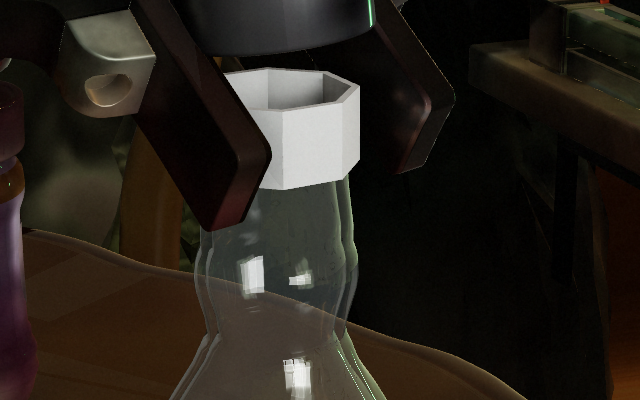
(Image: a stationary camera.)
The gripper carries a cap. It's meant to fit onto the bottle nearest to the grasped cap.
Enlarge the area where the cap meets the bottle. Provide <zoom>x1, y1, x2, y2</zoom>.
<zoom>40, 0, 380, 340</zoom>
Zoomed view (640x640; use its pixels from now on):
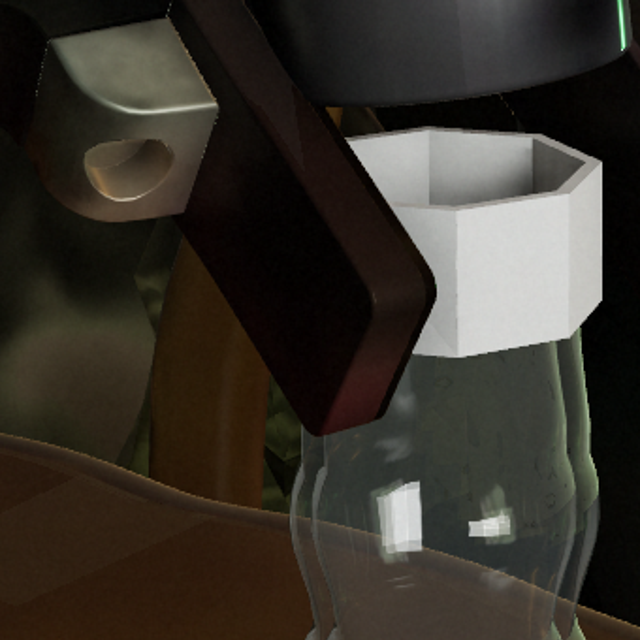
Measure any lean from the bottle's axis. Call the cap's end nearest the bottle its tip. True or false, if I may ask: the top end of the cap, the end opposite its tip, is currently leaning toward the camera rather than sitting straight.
False
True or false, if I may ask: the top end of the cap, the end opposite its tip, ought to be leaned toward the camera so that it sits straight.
True
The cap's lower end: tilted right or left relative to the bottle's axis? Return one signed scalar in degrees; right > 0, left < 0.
+6
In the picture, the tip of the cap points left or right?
right
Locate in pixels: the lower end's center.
[447, 69]
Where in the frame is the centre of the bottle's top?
[440, 166]
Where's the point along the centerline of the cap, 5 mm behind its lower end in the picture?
[440, 16]
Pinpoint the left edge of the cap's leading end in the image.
[256, 92]
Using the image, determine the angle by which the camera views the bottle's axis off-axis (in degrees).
75 deg
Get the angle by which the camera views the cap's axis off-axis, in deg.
81 deg
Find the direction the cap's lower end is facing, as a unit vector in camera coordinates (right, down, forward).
[0.12, 0.96, 0.26]
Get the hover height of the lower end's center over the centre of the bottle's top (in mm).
9.4 mm
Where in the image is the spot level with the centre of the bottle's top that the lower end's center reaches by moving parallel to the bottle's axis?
[448, 167]
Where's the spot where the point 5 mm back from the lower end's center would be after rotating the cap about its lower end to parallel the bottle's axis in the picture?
[446, 16]
